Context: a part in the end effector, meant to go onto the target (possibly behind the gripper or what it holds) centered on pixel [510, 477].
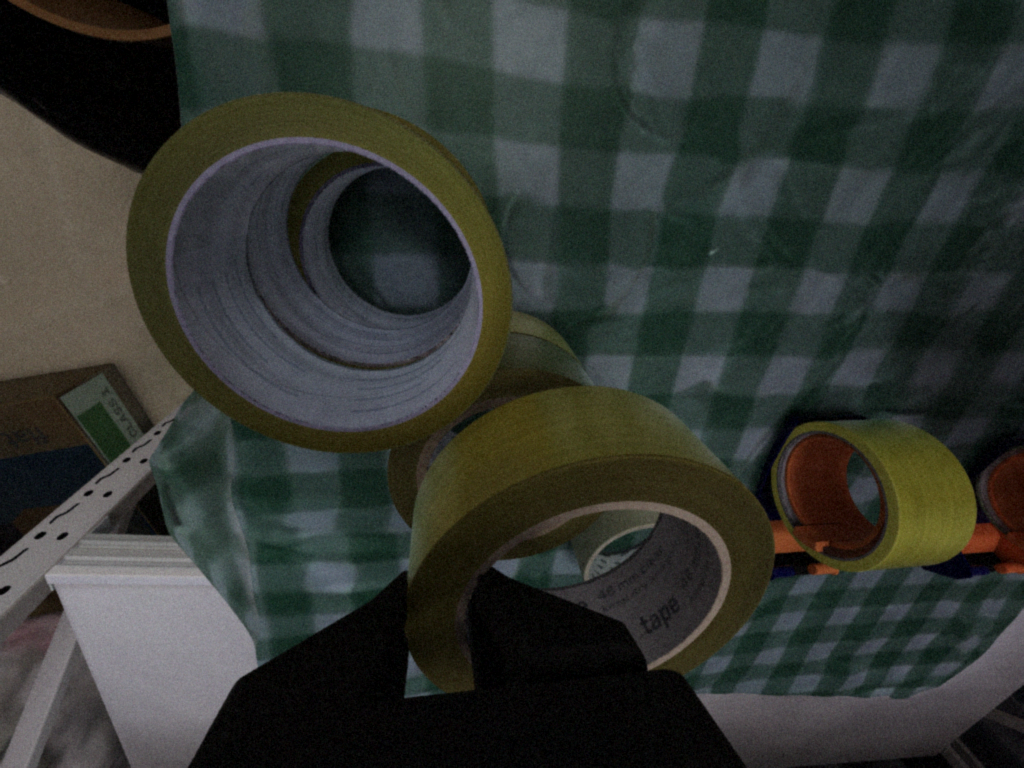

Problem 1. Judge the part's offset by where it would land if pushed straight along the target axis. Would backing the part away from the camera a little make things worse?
No

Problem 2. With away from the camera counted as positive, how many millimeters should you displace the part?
2.3 mm

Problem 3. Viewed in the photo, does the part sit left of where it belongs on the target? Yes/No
No

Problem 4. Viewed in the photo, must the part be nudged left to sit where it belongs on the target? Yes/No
Yes
